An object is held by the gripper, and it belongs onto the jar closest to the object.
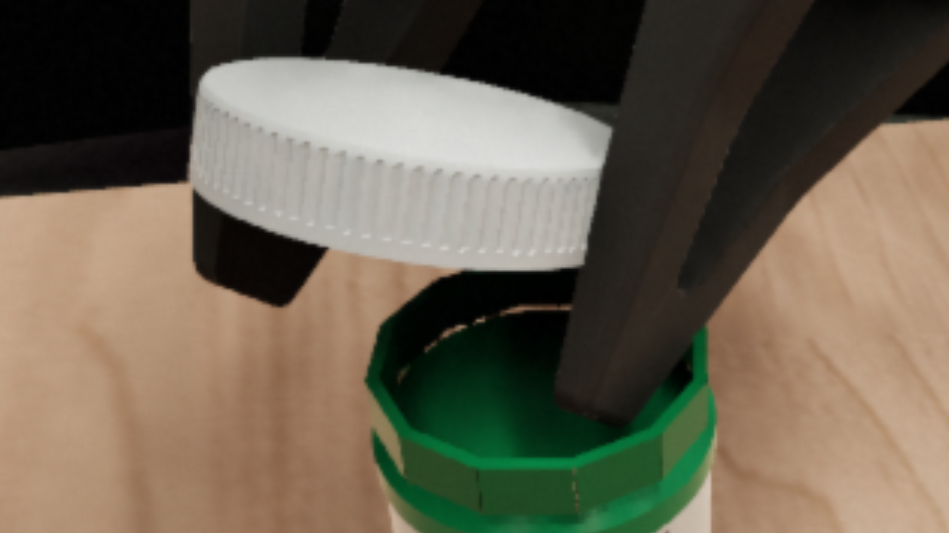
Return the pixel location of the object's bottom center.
(413, 201)
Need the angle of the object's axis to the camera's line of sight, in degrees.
75
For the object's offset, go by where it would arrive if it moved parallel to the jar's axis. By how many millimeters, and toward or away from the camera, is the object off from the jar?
5.7 mm away from the camera.
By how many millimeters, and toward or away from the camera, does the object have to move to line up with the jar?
5.7 mm toward the camera.
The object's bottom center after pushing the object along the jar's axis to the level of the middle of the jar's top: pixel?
(432, 330)
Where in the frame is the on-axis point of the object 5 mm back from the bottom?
(420, 151)
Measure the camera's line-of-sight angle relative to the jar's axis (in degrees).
51
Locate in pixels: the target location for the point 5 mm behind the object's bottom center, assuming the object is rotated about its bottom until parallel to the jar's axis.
(407, 157)
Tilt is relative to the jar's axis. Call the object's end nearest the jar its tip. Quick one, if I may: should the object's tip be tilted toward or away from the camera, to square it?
Away
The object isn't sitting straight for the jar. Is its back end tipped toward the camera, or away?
Away
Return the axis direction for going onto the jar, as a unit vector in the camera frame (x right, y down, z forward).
[-0.03, 0.77, 0.63]
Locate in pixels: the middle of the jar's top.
(541, 352)
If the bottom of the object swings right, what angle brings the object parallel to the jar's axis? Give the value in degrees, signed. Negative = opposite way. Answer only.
15
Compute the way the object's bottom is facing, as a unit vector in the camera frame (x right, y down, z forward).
[-0.21, 0.93, 0.31]
